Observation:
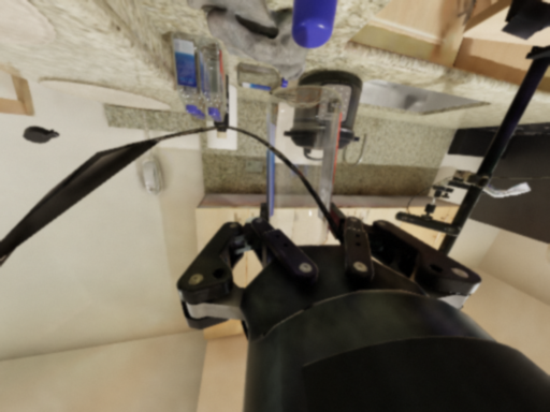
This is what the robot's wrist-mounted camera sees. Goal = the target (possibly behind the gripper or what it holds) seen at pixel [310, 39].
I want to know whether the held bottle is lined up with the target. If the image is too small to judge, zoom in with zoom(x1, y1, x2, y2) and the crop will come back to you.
zoom(170, 0, 390, 220)
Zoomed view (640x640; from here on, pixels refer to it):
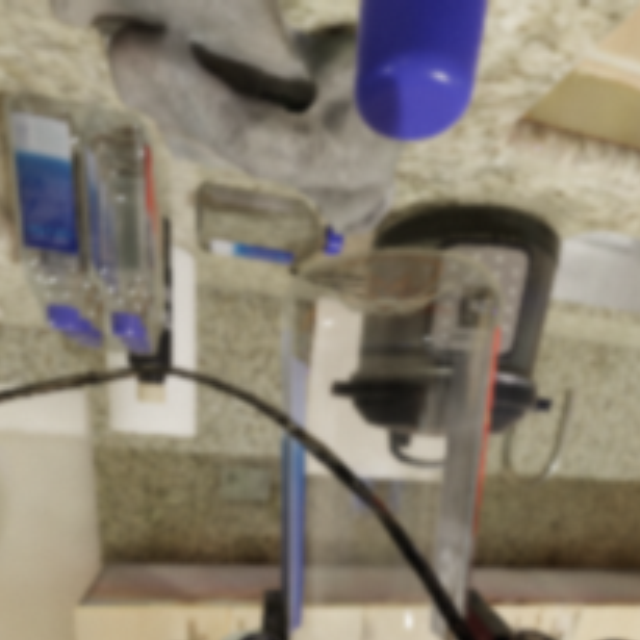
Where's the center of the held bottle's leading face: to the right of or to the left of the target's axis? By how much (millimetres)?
1 mm left
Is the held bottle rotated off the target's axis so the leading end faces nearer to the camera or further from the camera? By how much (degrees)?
3 deg further
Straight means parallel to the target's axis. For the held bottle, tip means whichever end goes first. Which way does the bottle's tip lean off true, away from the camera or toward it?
Away
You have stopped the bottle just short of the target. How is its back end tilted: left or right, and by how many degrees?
Right, 4°
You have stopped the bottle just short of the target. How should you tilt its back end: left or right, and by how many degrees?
Left, 4°
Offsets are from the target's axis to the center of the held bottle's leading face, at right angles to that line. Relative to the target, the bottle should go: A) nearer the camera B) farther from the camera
A
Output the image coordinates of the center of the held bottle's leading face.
(387, 280)
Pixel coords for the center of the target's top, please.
(409, 115)
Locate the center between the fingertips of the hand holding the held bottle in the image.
(365, 607)
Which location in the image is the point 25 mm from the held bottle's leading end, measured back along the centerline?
(382, 372)
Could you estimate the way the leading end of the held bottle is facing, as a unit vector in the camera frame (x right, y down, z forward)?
[0.01, -0.96, -0.28]
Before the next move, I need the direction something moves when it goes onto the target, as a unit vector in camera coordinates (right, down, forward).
[0.08, -0.94, -0.34]
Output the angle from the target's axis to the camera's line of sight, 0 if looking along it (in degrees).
64
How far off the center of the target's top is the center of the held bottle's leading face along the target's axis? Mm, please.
36 mm
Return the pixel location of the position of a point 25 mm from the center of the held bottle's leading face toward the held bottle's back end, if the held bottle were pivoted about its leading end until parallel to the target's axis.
(376, 373)
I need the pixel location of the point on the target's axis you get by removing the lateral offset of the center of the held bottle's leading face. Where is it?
(390, 276)
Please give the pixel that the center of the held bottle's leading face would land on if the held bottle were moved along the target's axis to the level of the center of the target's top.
(405, 124)
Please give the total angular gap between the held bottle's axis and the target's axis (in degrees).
5
